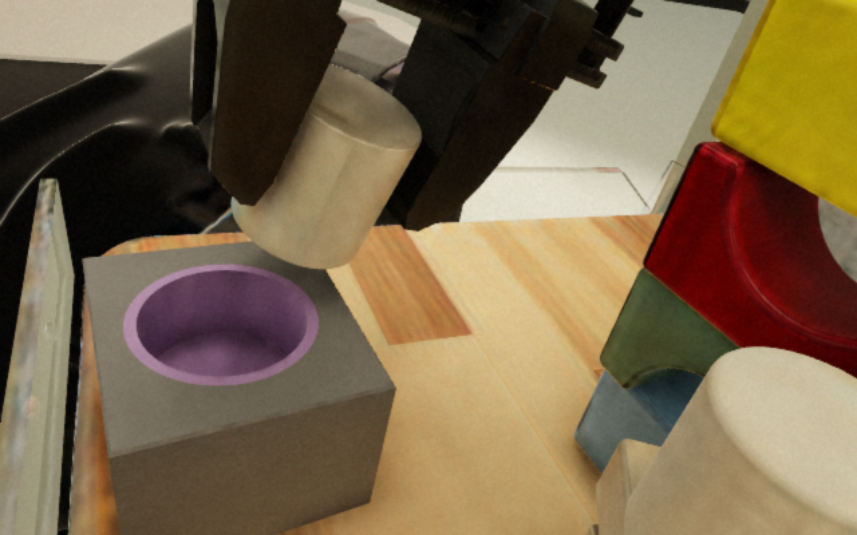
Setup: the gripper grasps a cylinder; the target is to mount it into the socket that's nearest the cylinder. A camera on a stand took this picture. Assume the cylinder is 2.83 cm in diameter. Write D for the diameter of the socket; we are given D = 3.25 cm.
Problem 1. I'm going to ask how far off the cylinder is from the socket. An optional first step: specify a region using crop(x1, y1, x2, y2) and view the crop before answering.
crop(40, 30, 500, 490)
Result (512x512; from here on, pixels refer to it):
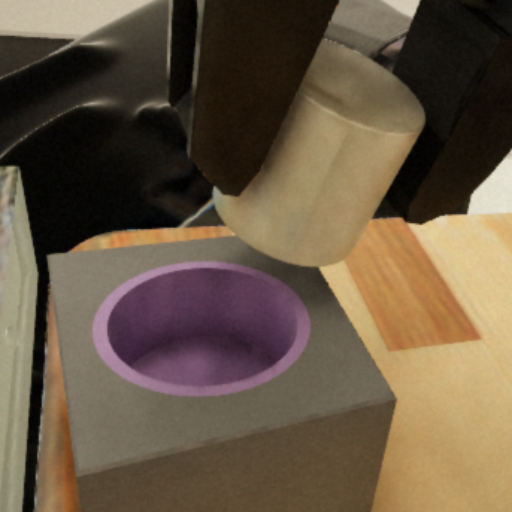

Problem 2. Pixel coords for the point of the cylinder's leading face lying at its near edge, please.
(285, 264)

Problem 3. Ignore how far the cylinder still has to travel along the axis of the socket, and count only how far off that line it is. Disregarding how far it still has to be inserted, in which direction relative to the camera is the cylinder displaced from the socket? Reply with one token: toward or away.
away

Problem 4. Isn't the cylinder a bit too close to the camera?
No

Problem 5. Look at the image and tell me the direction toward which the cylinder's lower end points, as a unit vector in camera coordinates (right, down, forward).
[-0.47, 0.71, 0.52]

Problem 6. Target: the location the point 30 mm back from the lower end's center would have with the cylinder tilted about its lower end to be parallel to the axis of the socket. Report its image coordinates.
(299, 63)

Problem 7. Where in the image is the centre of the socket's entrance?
(206, 321)

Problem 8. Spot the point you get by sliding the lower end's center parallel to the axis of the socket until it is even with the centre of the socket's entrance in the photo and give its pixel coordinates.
(281, 276)

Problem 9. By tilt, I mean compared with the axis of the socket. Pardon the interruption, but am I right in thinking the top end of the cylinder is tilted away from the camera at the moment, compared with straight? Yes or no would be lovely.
No

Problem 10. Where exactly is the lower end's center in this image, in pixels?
(286, 215)

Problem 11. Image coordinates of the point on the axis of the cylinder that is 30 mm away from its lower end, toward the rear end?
(351, 82)

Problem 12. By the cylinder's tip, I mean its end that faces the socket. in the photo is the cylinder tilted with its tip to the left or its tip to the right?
left

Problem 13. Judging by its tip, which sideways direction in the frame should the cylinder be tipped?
Right

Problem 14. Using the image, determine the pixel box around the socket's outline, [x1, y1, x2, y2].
[107, 268, 298, 386]
